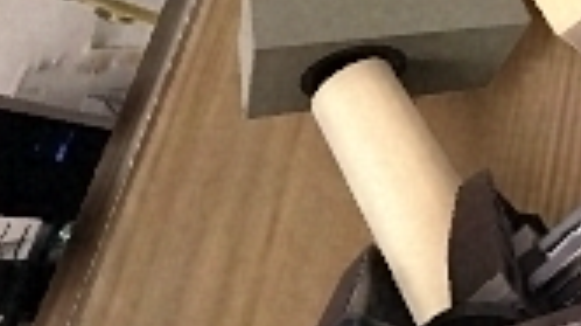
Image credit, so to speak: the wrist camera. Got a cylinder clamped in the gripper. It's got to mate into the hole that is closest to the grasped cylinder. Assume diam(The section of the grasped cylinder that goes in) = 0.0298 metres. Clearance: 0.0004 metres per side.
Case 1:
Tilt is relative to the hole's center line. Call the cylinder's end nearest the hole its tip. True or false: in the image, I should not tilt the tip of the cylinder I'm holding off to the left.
True
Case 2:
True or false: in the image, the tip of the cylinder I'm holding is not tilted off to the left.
False
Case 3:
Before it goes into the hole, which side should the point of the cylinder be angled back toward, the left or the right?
It should be angled back toward the right.
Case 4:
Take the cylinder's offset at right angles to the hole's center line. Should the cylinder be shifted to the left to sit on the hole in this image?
No
